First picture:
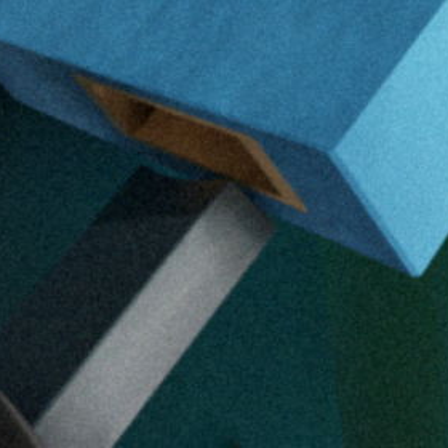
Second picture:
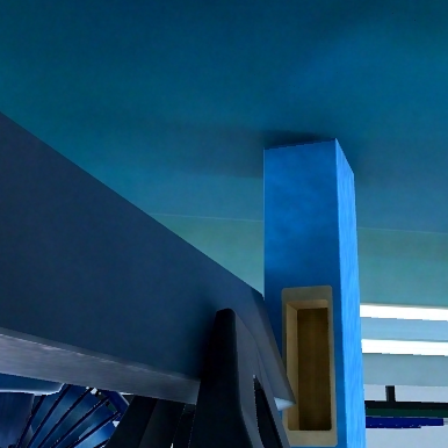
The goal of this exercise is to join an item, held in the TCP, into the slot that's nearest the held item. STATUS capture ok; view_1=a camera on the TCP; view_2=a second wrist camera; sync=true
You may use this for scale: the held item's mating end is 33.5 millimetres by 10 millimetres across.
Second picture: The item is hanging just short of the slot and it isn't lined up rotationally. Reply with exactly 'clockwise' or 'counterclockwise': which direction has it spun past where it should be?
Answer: counterclockwise
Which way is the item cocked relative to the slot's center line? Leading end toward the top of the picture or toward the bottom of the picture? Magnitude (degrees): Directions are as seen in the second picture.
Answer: 1° down
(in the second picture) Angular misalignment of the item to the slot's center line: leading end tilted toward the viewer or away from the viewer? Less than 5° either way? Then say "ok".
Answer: ok
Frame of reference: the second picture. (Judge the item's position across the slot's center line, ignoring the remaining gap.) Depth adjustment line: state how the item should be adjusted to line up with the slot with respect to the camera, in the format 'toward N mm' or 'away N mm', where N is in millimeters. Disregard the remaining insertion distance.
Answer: toward 13 mm
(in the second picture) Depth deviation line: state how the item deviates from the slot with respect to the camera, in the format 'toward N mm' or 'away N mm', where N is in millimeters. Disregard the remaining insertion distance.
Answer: away 13 mm
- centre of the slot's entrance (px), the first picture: (177, 135)
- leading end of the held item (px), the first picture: (204, 191)
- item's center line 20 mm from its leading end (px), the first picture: (115, 301)
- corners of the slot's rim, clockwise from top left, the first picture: (87, 82), (237, 137), (284, 198), (131, 134)
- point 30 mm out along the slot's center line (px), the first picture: (29, 312)
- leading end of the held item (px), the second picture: (263, 352)
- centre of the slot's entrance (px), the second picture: (308, 363)
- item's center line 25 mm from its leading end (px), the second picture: (232, 339)
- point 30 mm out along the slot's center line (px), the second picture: (277, 350)
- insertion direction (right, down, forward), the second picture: [0.32, 0.31, 0.90]
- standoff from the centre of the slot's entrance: 1 mm
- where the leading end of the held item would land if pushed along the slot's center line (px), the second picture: (264, 353)
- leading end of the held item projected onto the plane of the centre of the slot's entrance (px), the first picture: (209, 185)
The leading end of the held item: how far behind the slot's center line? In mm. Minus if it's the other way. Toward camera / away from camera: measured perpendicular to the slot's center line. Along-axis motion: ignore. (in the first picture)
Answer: 10
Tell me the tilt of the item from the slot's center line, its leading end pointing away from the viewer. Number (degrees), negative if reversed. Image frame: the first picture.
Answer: -1
